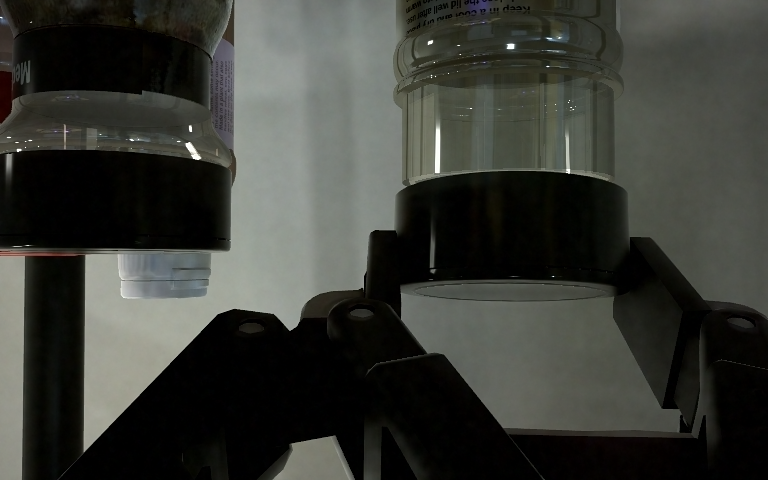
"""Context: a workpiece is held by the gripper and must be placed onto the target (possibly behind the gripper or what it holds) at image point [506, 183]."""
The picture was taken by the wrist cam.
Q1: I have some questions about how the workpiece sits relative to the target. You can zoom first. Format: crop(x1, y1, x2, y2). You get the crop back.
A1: crop(290, 20, 680, 410)
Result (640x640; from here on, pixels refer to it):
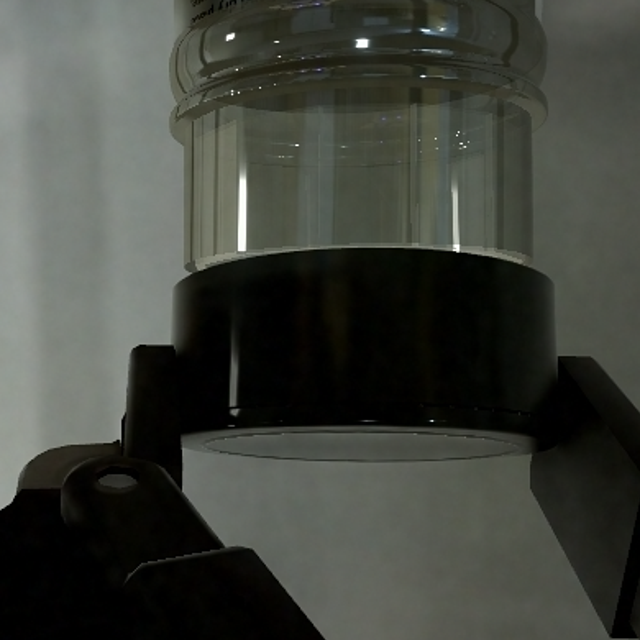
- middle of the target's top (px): (354, 267)
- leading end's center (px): (358, 295)
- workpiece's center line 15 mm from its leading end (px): (358, 397)
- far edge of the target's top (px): (354, 284)
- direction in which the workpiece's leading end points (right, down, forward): [0.03, -0.99, 0.17]
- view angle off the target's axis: 83°
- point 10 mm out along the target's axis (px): (354, 335)
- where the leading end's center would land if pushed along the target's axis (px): (357, 264)
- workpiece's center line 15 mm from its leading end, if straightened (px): (358, 398)
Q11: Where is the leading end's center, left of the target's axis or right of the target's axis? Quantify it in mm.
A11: 0.5 mm right
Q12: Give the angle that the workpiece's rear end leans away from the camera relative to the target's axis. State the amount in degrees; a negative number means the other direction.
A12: -7
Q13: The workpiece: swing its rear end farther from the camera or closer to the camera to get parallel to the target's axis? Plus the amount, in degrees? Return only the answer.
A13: 7° farther
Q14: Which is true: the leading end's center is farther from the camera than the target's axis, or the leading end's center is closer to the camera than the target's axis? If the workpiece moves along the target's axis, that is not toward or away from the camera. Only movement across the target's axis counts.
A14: closer
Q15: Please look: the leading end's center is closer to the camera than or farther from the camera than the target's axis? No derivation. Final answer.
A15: closer
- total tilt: 7°
